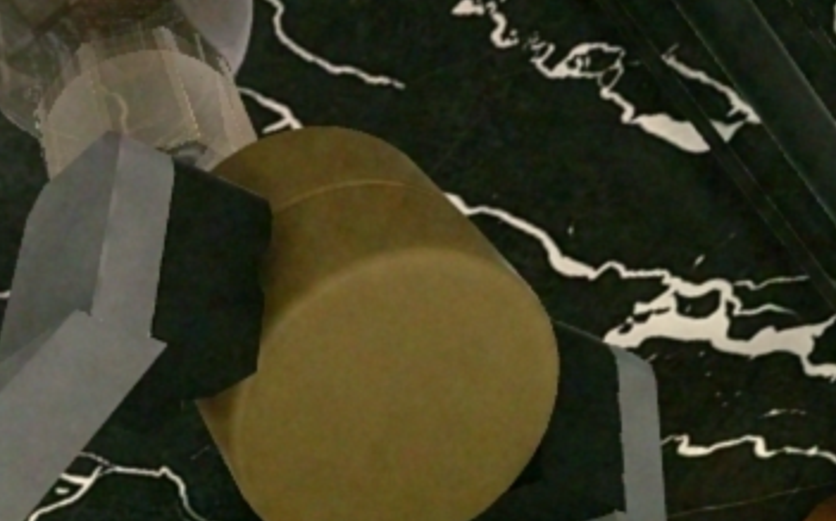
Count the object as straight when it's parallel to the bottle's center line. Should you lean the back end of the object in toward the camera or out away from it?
away
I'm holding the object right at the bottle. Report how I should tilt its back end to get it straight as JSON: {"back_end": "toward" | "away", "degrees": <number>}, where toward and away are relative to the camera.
{"back_end": "away", "degrees": 7}
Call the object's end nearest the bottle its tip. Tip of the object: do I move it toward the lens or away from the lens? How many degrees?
Toward the lens, 7°
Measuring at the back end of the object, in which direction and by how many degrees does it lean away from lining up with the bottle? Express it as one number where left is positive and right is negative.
-7°
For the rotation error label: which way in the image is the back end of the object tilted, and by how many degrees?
Right, 7°
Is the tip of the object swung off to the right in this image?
No.
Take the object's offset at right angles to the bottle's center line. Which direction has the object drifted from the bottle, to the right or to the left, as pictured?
It has drifted to the right.
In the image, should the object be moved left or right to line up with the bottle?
Left
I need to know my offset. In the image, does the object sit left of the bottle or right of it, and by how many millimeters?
Right of it, 11.3 mm
